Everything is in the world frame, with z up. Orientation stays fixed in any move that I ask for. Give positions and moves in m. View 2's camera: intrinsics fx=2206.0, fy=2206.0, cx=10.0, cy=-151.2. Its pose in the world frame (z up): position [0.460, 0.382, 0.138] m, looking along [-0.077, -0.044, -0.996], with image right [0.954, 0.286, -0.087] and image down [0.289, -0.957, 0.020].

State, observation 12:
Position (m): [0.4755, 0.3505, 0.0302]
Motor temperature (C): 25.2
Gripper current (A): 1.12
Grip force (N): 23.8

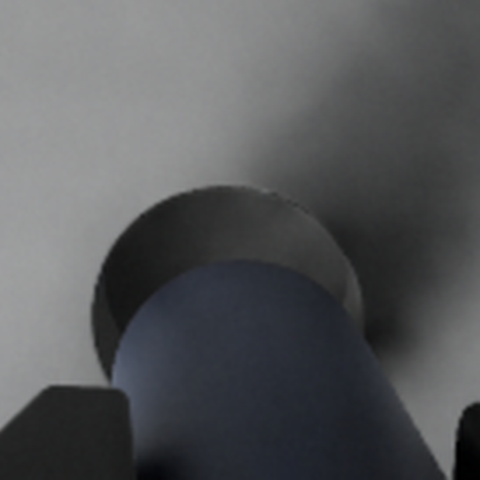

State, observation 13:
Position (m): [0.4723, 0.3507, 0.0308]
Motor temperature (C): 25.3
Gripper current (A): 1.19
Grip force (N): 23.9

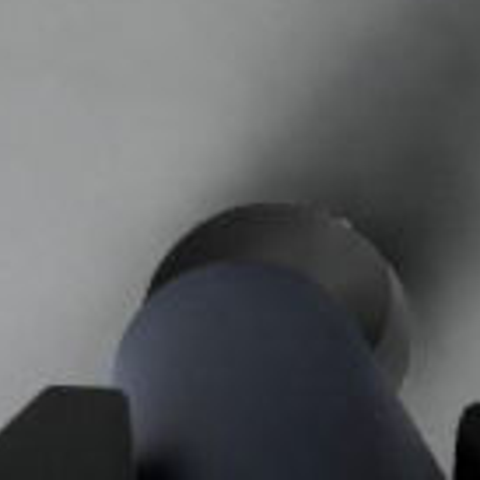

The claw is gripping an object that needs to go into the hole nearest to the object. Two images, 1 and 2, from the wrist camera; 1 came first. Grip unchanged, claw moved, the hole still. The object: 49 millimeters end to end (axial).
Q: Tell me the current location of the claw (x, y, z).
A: [0.4723, 0.3507, 0.0308]
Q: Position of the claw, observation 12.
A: [0.4755, 0.3505, 0.0302]
